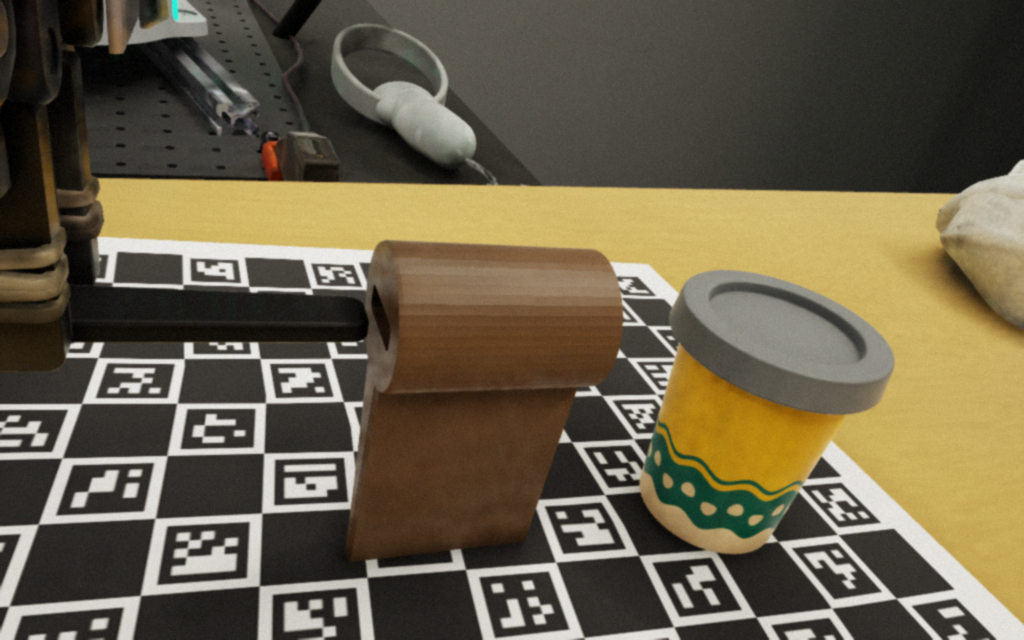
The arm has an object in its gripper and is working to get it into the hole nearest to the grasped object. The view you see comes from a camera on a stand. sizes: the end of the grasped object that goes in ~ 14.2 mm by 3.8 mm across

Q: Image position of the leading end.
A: (366, 318)

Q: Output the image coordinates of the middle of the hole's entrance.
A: (380, 316)

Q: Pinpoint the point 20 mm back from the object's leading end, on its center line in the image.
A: (247, 315)

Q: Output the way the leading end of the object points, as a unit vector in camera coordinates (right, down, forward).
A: [0.92, 0.02, 0.39]

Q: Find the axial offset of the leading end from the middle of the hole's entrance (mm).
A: 1.4

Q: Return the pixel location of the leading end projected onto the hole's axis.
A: (372, 316)

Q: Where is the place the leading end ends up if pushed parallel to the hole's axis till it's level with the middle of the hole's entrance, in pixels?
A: (374, 318)

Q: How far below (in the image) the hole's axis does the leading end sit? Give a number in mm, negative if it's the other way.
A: 0.3

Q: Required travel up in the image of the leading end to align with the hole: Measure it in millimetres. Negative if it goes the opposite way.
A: 0.3

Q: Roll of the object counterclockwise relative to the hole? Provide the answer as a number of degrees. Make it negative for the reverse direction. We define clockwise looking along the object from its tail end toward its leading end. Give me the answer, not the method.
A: 7

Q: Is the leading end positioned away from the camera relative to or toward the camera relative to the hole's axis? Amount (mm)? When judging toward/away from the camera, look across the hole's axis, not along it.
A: 4.9 mm away

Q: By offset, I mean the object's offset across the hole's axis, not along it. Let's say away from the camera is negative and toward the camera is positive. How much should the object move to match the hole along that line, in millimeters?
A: +4.9 mm
